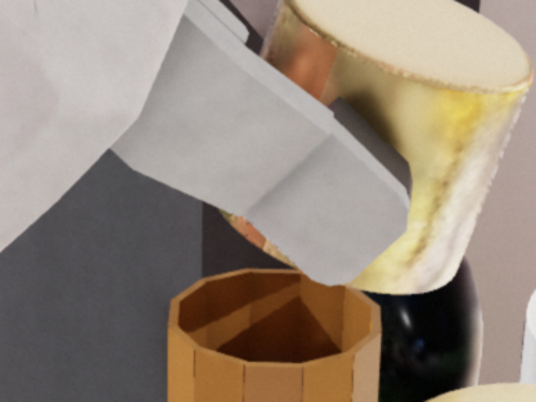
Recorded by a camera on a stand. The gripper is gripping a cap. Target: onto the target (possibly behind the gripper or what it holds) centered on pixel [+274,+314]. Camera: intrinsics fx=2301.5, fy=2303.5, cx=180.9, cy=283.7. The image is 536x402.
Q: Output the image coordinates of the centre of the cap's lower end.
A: [334, 225]
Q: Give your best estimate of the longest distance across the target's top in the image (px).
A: 215 px
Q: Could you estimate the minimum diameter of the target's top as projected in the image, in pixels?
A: 97 px
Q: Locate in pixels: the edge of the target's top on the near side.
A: [271, 366]
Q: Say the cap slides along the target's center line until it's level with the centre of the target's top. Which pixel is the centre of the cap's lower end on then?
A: [330, 318]
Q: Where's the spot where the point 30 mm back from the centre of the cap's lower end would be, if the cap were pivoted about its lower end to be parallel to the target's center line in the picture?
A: [342, 41]
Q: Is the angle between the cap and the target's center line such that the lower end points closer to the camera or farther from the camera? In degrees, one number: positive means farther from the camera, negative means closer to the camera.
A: 1
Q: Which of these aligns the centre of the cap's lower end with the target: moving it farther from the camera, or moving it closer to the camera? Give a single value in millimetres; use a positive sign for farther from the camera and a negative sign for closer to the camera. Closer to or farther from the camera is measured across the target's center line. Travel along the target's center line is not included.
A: 0.7
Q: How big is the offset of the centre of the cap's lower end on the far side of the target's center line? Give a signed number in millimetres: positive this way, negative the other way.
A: -0.7
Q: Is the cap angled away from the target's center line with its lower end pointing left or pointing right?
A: Left
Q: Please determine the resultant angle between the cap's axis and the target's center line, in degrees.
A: 17°
